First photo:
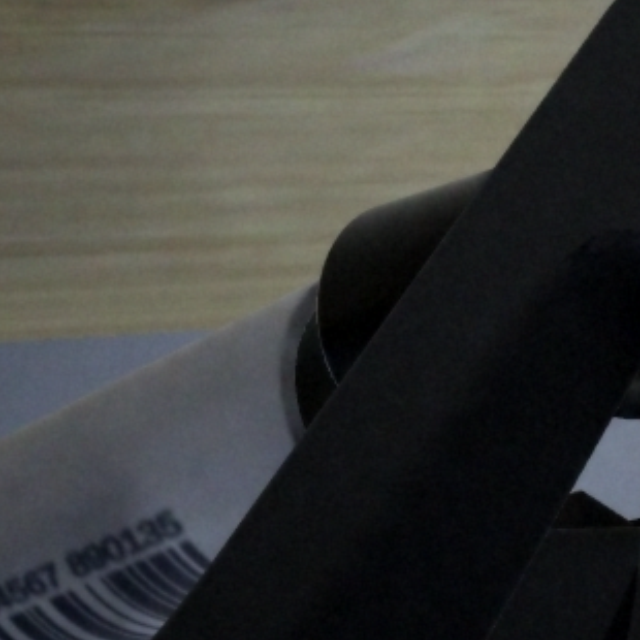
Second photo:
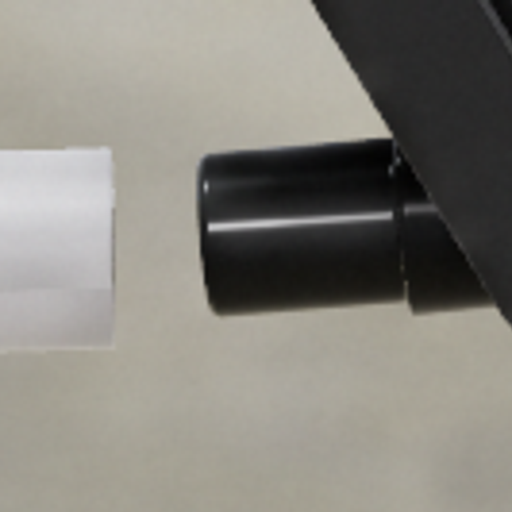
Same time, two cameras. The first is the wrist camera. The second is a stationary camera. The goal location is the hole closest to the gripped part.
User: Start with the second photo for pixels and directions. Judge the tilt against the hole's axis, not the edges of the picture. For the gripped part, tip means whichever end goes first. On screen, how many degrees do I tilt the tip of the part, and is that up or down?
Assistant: 4°, up
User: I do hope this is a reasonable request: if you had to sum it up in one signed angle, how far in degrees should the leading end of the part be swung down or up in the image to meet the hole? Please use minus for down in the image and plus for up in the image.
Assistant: +4°
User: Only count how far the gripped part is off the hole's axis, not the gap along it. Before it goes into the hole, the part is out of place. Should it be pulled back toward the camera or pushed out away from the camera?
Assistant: Pulled back
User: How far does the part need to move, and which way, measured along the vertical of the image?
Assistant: 0.7 mm toward the bottom
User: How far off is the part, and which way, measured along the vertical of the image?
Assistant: 0.7 mm toward the top
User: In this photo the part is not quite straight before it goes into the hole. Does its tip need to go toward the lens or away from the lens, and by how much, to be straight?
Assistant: Toward the lens, 5°
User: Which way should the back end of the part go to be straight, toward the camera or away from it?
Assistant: Away from the camera, by 5°.
